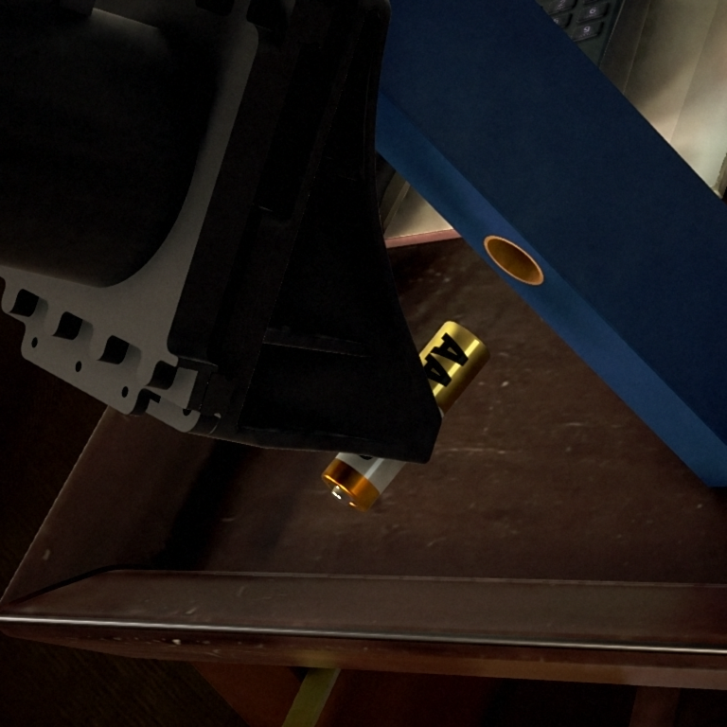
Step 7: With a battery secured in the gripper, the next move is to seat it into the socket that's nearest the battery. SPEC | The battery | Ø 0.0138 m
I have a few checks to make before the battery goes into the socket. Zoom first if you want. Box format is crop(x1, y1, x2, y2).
crop(310, 180, 680, 550)
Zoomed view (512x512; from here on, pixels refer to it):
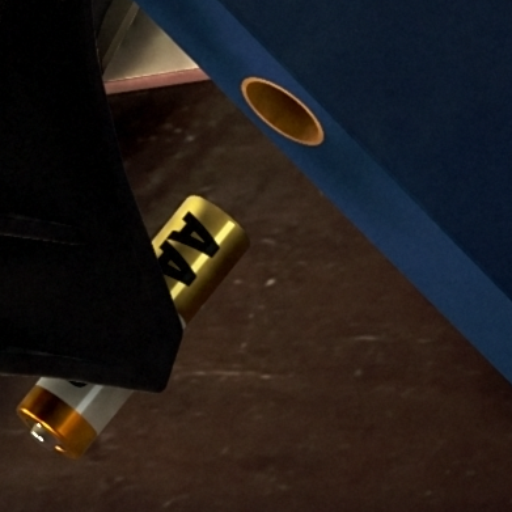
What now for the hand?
Swing the battery's back end 7° toward the viewer, pivoting on its leading end. Move the battery 3.0 mm to the left and 1.3 mm away from the viewer. Then push it straight in.
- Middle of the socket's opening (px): (282, 111)
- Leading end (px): (220, 219)
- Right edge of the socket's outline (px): (317, 138)
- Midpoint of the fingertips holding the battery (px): (143, 343)
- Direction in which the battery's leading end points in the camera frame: [0.62, -0.76, 0.20]
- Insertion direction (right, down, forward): [0.59, -0.75, 0.32]
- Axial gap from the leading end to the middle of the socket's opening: 23.7 mm
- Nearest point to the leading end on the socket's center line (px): (205, 211)
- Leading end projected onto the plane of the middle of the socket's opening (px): (297, 119)
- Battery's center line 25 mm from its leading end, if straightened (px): (137, 327)
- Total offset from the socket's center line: 3.3 mm
